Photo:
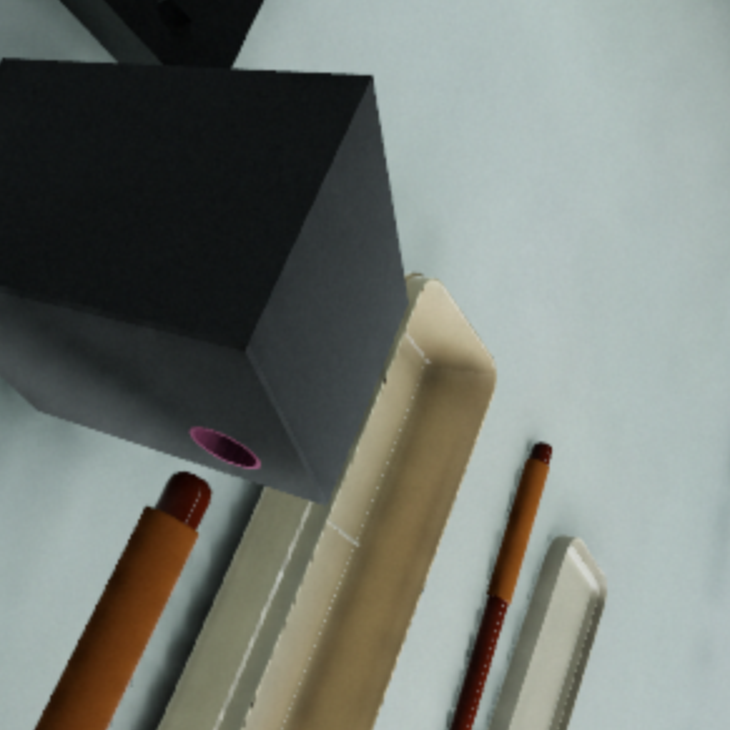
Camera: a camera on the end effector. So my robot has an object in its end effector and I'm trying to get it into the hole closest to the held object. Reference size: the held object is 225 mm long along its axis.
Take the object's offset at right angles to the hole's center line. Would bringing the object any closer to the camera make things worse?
Yes
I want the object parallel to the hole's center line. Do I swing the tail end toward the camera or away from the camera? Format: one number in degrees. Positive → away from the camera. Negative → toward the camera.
-0.6
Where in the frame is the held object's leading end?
(195, 477)
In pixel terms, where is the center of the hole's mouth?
(224, 448)
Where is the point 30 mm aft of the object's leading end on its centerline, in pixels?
(102, 665)
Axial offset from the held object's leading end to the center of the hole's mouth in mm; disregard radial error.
7 mm
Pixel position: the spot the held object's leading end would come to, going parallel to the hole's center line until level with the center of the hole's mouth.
(213, 438)
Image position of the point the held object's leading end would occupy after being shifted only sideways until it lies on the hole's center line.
(207, 487)
